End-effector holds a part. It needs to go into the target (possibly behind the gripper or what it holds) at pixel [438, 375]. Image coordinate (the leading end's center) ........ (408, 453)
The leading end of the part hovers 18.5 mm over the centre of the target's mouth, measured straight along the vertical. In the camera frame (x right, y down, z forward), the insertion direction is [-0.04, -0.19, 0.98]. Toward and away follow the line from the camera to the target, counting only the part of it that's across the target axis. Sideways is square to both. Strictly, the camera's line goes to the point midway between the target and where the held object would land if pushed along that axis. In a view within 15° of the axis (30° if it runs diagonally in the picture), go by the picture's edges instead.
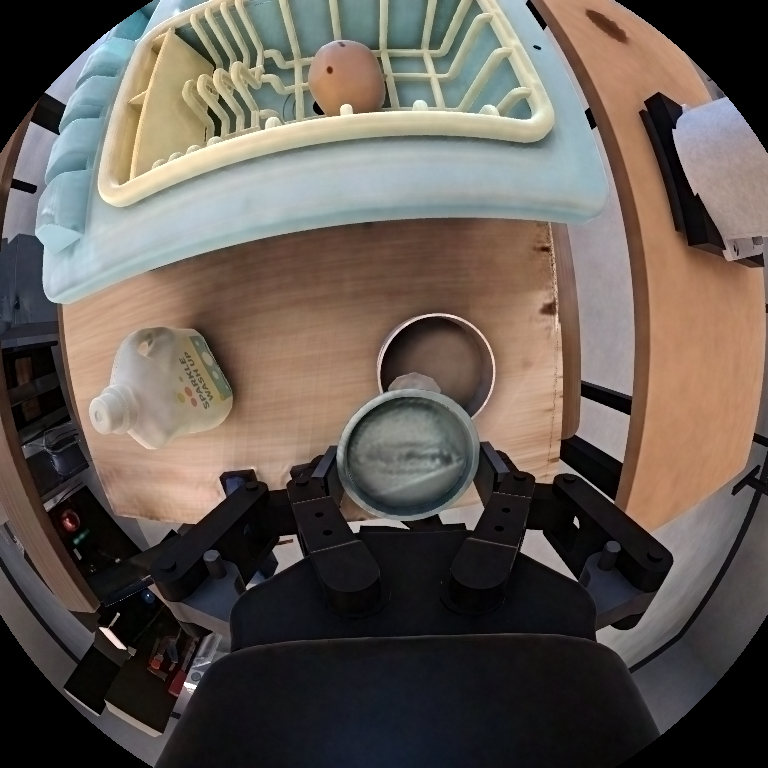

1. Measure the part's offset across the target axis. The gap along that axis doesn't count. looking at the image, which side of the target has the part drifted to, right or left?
left

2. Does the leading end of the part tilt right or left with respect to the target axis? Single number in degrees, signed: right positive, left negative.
-1

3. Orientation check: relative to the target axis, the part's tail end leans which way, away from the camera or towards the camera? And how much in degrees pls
1° towards

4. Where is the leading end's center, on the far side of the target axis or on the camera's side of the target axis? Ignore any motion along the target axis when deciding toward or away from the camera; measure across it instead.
far side

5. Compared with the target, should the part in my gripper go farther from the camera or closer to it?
It should go closer to the camera.
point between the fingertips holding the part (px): (409, 463)
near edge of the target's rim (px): (408, 323)
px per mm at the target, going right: 2.0
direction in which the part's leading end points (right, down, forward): [-0.05, -0.18, 0.98]
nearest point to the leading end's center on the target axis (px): (447, 381)
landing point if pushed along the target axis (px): (403, 439)
